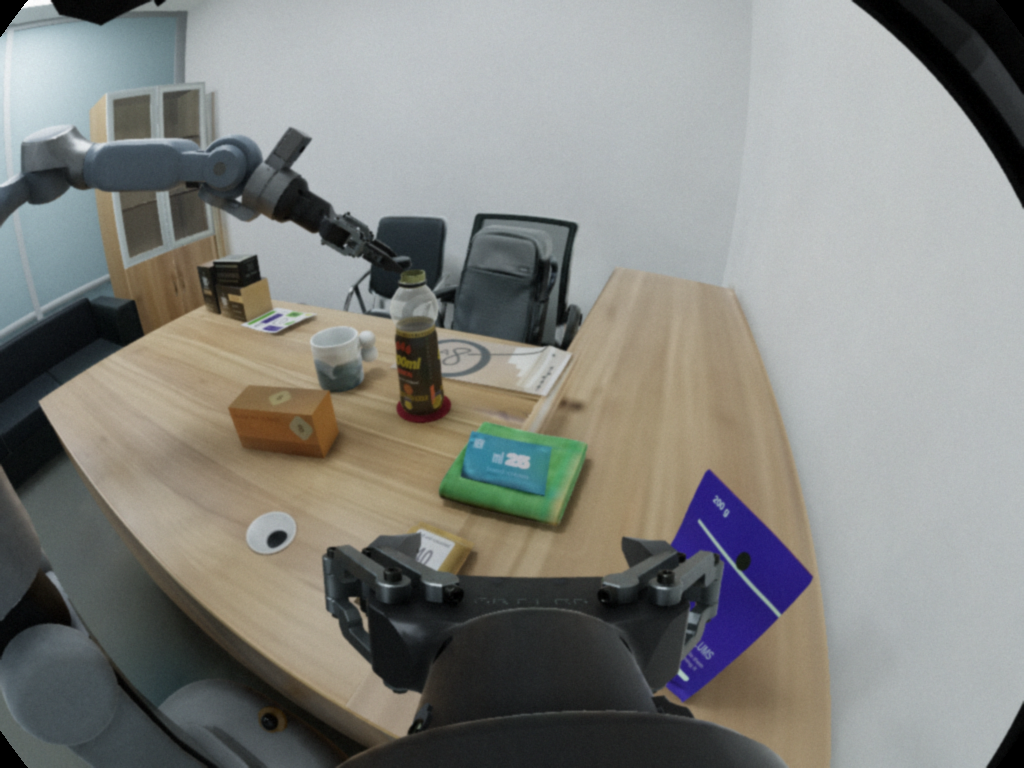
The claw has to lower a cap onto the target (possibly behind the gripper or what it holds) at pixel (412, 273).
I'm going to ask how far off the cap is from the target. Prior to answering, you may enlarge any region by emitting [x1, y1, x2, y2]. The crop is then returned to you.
[370, 220, 470, 320]
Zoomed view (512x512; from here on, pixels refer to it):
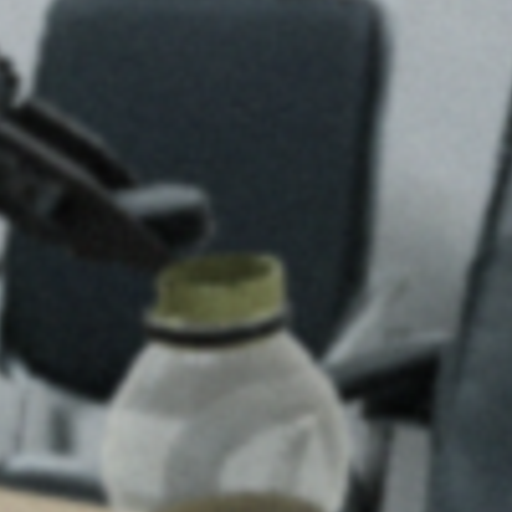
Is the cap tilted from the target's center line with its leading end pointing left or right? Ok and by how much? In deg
Right, 2°
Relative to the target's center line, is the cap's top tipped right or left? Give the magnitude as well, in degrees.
Left, 2°
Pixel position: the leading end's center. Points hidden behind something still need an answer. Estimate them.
[140, 244]
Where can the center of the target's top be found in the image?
[219, 271]
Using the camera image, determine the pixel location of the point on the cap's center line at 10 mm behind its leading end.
[137, 210]
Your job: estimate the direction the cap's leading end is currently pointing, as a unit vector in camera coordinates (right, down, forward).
[0.02, 0.88, 0.47]
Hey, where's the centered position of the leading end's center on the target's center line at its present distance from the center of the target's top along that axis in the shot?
[218, 241]
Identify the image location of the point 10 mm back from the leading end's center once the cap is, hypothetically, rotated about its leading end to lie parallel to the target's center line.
[138, 210]
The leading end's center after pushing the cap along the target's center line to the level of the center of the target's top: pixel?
[142, 275]
